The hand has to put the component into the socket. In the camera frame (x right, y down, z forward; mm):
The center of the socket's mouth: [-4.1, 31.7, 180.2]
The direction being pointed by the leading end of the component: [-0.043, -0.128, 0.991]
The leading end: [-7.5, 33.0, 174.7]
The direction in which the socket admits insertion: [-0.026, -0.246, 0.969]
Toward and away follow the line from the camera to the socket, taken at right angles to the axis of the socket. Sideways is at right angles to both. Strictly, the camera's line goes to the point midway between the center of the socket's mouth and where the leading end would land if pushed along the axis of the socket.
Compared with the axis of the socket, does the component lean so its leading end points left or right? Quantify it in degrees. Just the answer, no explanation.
1 degree left
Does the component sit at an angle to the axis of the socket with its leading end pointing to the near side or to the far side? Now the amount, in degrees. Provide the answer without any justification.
7 degrees to the far side
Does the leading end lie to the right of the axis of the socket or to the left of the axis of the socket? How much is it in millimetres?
3.5 mm left
